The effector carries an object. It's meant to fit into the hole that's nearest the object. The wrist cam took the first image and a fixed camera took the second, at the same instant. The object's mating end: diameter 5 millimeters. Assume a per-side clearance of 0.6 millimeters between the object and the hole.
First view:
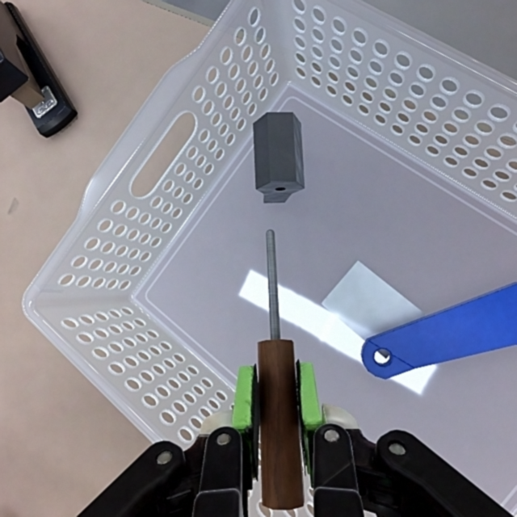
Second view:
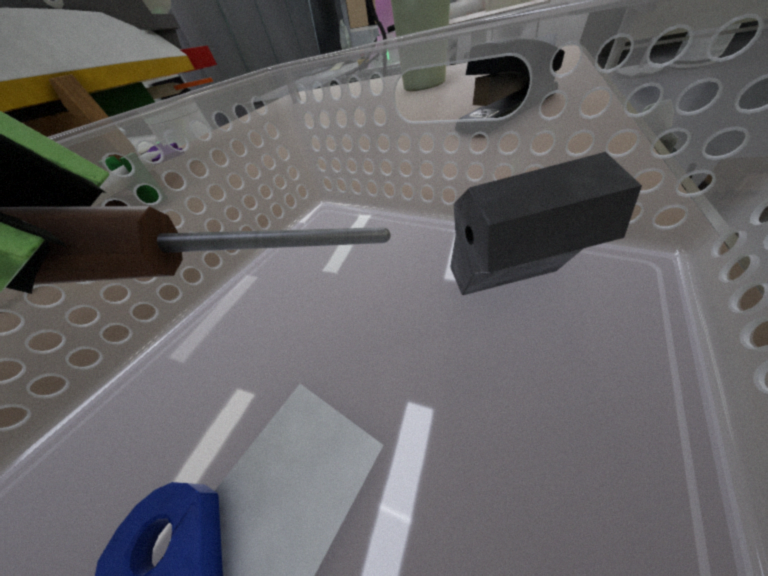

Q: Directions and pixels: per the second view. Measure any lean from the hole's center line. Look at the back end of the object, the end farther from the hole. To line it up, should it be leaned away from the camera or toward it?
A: Away

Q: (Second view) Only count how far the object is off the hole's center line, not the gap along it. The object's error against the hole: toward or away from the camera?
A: Away

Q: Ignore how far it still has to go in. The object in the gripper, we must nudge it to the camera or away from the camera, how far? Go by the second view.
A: To the camera, 3 mm.

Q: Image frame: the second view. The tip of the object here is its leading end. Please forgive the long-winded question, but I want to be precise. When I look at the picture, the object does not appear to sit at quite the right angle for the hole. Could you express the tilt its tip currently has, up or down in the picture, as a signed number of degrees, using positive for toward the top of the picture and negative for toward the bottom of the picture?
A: -11°

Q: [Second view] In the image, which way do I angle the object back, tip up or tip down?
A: Tip up

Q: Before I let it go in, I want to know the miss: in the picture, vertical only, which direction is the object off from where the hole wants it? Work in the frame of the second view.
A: Up

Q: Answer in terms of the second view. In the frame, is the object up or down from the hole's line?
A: It's up from the line in the frame.

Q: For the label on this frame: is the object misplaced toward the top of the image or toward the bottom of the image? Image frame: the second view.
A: Top
